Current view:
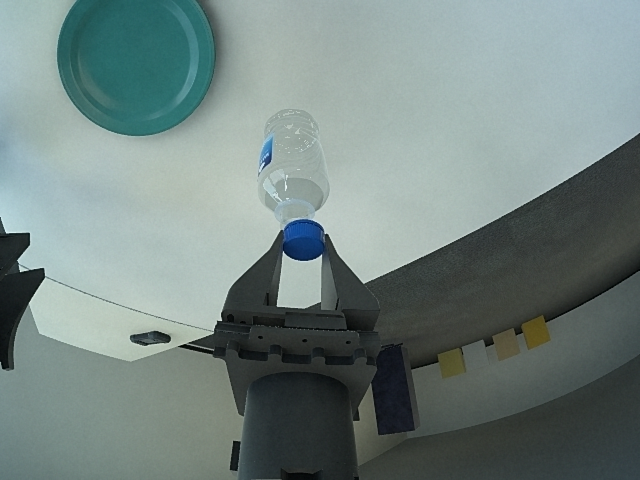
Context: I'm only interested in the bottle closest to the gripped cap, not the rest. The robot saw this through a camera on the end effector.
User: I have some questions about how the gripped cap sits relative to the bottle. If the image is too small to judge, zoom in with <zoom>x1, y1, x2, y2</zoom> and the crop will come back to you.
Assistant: <zoom>240, 190, 340, 290</zoom>
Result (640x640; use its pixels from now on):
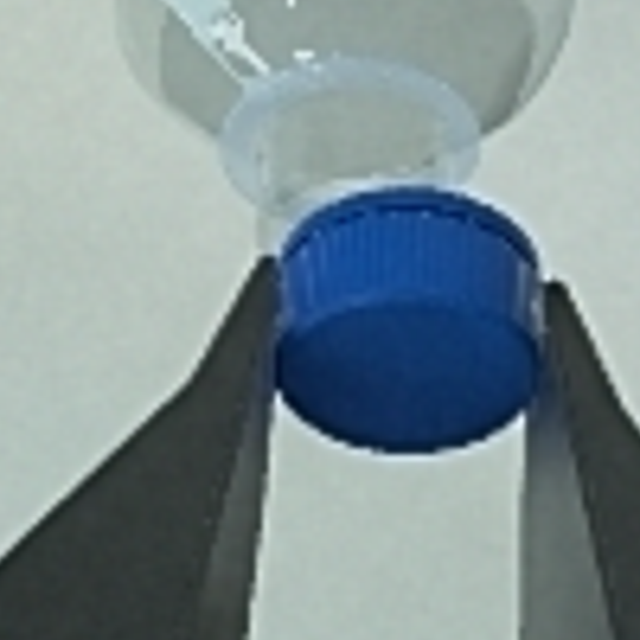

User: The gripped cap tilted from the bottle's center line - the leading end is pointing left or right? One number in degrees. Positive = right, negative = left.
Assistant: 4

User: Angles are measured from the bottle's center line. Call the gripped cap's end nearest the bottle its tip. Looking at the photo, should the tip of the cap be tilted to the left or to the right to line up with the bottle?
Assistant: To the left.

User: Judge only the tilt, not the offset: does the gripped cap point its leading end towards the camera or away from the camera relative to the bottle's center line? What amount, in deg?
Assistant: 5° away

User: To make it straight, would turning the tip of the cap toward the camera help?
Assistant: Yes

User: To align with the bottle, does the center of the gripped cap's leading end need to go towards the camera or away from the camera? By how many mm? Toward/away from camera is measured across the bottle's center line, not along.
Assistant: 2.6 mm away

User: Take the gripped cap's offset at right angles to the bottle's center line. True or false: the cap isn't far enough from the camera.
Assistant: True

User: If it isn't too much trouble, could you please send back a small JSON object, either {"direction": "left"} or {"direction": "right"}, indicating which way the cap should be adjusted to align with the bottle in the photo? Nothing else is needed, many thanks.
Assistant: {"direction": "left"}

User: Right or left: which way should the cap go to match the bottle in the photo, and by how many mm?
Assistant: Left, 5.8 mm

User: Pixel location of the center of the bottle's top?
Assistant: (355, 232)

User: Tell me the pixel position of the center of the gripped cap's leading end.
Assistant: (408, 275)

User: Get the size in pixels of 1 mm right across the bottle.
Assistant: 8.5

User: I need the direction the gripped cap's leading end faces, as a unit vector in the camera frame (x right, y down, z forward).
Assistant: [-0.03, -0.78, 0.63]

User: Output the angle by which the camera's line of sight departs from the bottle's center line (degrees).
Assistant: 53

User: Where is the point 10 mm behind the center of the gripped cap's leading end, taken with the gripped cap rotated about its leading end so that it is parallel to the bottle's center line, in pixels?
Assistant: (414, 349)

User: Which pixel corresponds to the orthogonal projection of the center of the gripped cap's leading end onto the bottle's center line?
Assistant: (358, 292)

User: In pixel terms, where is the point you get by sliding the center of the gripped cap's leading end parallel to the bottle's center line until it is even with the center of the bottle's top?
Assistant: (404, 216)
